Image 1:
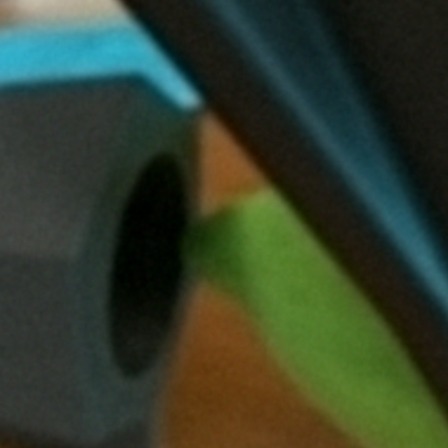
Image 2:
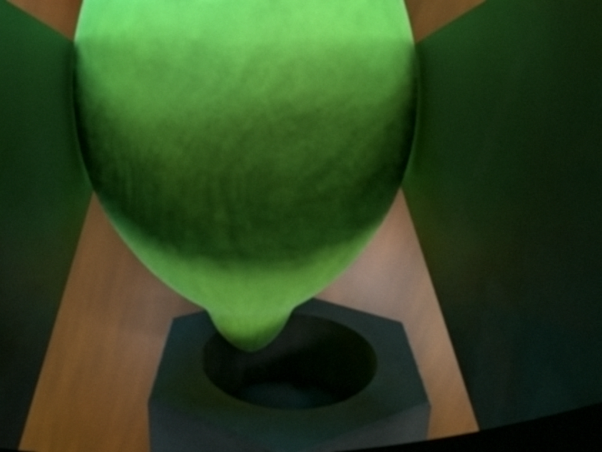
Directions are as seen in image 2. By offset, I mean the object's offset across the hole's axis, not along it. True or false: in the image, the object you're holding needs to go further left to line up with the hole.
False

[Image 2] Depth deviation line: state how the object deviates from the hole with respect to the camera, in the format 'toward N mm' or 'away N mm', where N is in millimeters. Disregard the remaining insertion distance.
toward 1 mm

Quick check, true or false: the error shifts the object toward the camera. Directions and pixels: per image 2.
True

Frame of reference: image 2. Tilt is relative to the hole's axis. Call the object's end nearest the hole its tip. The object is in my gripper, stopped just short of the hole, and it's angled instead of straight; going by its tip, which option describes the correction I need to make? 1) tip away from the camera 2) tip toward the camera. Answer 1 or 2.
1

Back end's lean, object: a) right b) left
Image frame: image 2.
b
